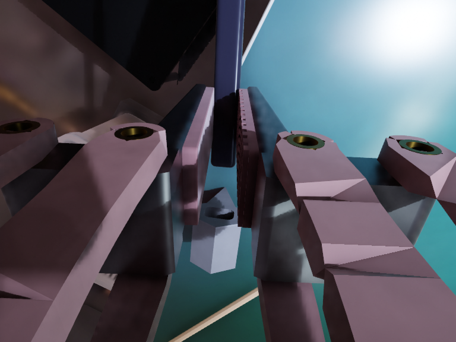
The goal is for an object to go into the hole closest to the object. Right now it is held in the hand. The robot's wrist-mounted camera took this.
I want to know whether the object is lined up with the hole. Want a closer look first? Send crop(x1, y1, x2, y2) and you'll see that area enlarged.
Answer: crop(130, 50, 330, 250)
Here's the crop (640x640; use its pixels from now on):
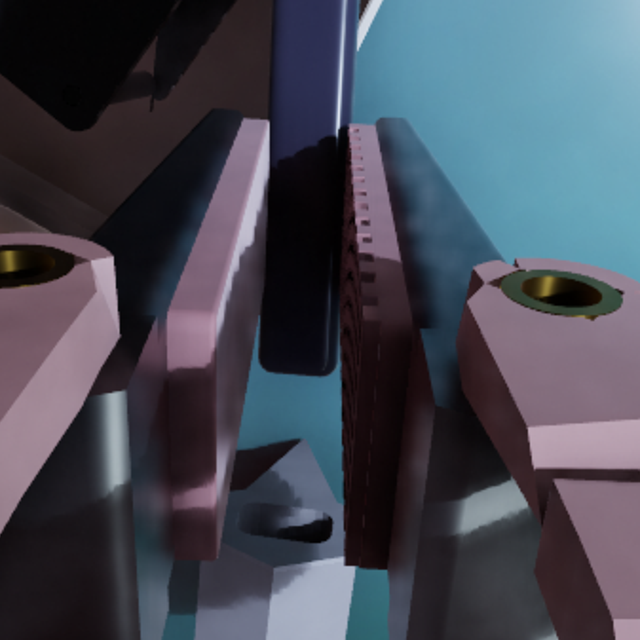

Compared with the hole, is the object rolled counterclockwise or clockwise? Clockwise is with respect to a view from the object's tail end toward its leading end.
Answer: Clockwise

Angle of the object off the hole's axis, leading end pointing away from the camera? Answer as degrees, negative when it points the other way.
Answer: -9.8
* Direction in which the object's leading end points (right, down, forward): [-0.05, 0.98, 0.20]
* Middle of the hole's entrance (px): [285, 522]

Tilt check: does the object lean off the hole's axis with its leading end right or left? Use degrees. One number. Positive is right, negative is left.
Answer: 3.6

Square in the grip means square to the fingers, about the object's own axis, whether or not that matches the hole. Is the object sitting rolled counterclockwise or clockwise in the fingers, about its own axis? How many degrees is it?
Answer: Clockwise, 10.8°
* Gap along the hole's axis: 22 mm
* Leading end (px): [298, 373]
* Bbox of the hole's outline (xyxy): [235, 502, 333, 543]
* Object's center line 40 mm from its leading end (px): [314, 38]

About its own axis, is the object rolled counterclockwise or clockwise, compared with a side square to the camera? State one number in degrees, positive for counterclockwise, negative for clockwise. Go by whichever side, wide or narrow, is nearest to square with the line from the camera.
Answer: -11.4
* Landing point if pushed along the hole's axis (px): [281, 523]
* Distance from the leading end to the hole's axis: 1 mm
